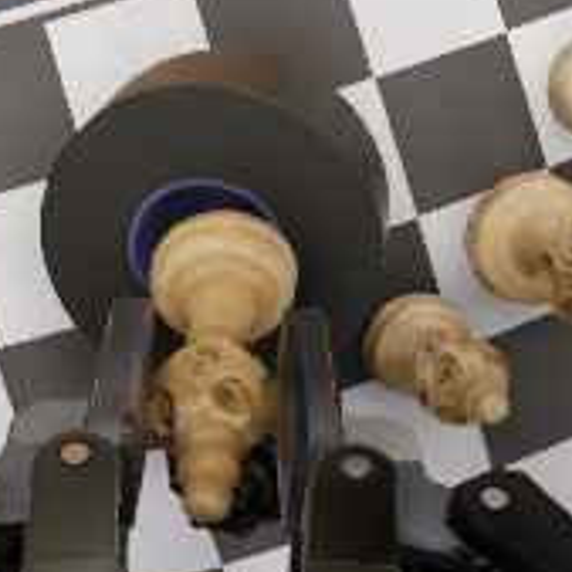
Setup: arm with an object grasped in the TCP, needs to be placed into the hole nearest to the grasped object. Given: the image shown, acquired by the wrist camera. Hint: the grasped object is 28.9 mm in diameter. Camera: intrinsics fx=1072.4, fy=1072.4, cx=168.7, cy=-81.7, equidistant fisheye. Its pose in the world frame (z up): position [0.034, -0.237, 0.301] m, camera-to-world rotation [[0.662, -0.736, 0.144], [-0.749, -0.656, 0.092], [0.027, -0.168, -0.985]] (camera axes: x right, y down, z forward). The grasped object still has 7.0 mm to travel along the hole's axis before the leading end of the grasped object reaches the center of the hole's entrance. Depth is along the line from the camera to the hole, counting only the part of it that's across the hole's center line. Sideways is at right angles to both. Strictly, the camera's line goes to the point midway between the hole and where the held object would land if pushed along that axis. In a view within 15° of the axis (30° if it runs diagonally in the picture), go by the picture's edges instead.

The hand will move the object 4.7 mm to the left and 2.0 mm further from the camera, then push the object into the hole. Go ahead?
Not yet. Tilt the object's rear end 11° to the left and 4° nearer to the camera, pivoting on its leading end. Then make that move, and push it straight in.
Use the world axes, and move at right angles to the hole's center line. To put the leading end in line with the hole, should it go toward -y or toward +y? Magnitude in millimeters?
3.8 mm +y
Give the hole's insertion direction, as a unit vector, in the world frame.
[0.39, 0.00, -0.92]
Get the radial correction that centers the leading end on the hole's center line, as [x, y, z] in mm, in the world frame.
[-3.1, 3.8, -1.3]
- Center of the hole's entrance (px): (206, 252)
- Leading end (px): (223, 268)
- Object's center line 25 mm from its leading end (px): (219, 343)
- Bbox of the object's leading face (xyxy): [152, 207, 295, 324]
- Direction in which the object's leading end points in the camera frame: [0.07, -0.26, 0.96]
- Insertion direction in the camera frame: [0.23, -0.13, 0.96]
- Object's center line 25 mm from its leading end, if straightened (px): (197, 327)
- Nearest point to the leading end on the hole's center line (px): (199, 266)
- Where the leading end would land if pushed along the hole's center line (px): (230, 253)
